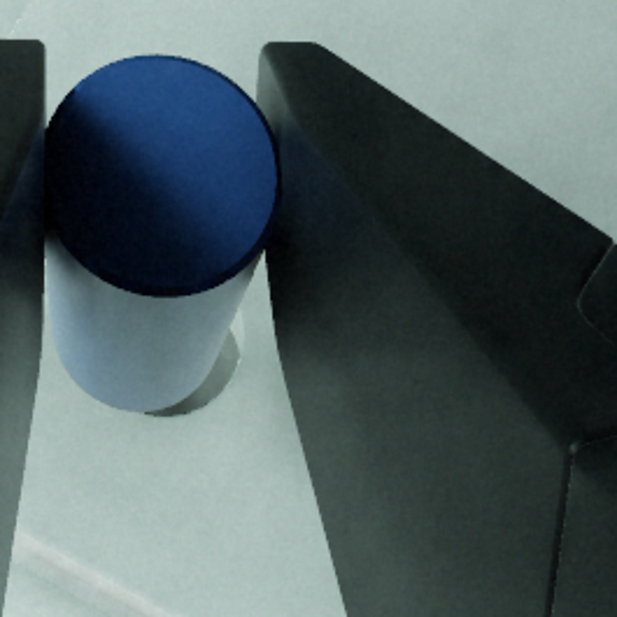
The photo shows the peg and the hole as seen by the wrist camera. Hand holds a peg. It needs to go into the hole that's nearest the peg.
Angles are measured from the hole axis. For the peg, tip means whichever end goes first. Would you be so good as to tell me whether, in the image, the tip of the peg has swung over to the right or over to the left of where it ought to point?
It has swung 4° over to the left.
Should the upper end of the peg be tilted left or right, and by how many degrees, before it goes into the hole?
Left, 4 degrees
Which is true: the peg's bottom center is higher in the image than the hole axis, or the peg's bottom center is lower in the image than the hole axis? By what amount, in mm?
5.4 mm lower
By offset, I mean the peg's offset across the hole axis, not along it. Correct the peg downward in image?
No
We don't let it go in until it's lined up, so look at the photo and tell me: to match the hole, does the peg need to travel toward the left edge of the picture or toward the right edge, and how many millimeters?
Toward the right edge, 2.0 mm
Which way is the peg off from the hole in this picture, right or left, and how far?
Left, 2.0 mm
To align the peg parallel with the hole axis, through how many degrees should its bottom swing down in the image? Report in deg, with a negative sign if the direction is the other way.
4
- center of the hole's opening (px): (163, 331)
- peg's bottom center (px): (135, 320)
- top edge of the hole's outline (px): (158, 252)
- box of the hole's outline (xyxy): [85, 253, 242, 415]
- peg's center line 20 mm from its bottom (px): (143, 271)
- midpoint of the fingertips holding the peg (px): (133, 109)
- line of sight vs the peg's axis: 11°
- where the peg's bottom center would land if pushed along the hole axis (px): (147, 385)
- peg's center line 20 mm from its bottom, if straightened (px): (123, 252)
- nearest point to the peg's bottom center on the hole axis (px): (154, 260)
